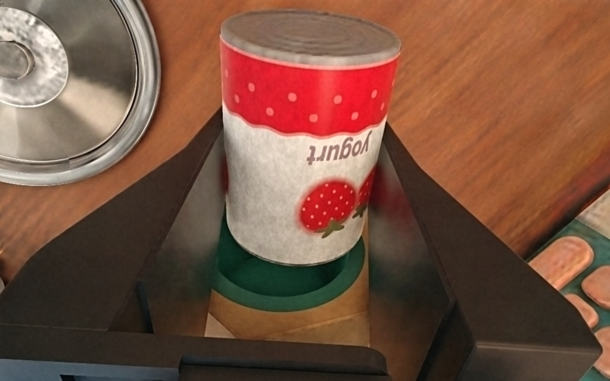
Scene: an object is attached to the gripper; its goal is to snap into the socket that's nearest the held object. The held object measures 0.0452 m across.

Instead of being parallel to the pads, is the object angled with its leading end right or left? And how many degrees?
0°

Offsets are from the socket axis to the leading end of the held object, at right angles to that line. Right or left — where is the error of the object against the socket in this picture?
Right

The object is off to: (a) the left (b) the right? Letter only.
b

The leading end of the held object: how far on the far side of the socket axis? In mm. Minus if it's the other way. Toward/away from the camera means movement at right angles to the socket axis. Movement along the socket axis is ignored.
0

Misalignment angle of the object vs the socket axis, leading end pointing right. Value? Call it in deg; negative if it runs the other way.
0

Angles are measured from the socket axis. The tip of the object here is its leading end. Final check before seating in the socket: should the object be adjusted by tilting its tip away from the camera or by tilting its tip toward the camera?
It should be adjusted by tilting its tip 2° away from the camera.

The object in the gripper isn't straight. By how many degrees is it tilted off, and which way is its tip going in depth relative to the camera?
2°, tip toward the camera
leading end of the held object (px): (295, 218)
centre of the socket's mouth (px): (280, 240)
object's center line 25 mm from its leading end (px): (300, 154)
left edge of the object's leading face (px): (228, 213)
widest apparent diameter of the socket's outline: 140 px
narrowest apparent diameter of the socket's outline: 99 px
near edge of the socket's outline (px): (274, 296)
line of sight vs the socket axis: 46°
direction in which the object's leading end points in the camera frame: [-0.08, 0.81, 0.58]
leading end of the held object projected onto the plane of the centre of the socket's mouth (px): (293, 242)
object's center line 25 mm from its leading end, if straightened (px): (301, 155)
